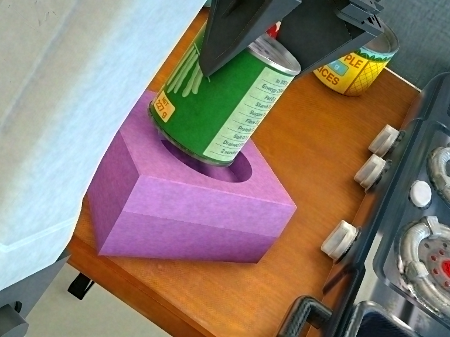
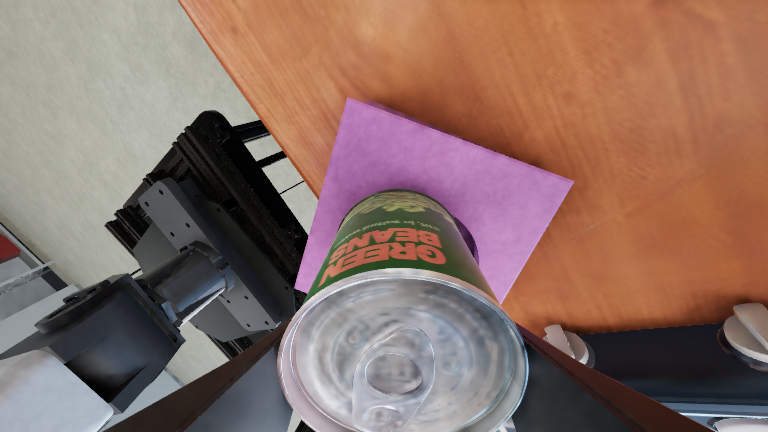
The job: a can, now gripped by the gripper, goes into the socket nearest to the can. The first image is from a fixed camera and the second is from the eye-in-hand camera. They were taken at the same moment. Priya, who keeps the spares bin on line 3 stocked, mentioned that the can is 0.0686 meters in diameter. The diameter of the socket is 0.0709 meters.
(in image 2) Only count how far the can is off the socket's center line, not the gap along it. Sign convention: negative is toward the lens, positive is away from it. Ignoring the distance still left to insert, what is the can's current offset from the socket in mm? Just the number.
-9.6
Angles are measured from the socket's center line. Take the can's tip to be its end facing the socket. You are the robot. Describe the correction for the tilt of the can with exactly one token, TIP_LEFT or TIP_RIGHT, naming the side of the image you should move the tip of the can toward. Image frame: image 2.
TIP_RIGHT
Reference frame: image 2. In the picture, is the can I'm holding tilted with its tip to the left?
Yes
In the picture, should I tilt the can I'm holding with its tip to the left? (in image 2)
No
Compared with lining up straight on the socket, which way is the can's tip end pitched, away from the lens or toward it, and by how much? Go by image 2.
Toward the lens, 2.7°
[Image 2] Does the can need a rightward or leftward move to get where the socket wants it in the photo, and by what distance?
Rightward, 11.0 mm
